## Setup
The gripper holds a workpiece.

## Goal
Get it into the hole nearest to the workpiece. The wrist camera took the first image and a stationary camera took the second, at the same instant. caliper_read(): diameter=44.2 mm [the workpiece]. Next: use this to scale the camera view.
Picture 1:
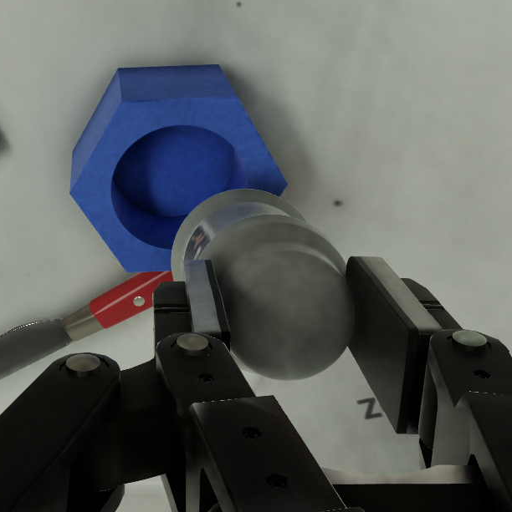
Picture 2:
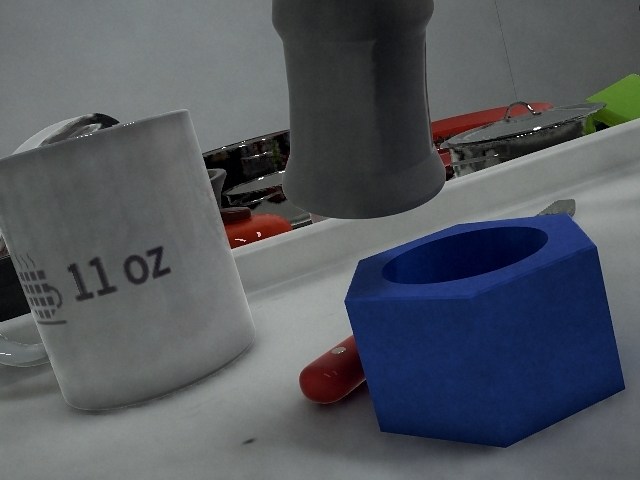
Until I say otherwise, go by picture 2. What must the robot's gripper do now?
Tilt the workpiece's back end 10.9 degrees left and 17.3 degrees to the far side, pivoting on its leading end. Shift the workpiece 21.0 mm right and 4.5 mm to the near side. Then slide it straight in.
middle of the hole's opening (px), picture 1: [179, 189]
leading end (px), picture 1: [243, 260]
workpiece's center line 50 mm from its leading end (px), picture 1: [273, 297]
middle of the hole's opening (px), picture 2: [462, 253]
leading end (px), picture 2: [363, 182]
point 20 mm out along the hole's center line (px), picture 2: [445, 182]
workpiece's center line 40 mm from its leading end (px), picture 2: [353, 34]
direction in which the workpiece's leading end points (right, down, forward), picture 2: [0.09, 0.86, 0.49]
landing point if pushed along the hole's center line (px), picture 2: [386, 267]
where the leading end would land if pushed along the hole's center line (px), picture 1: [229, 223]

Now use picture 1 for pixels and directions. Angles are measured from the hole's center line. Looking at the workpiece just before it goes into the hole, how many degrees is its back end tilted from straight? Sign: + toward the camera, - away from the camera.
+20.1°

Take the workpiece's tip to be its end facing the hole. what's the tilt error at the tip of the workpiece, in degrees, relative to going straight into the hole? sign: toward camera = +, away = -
-20.1°
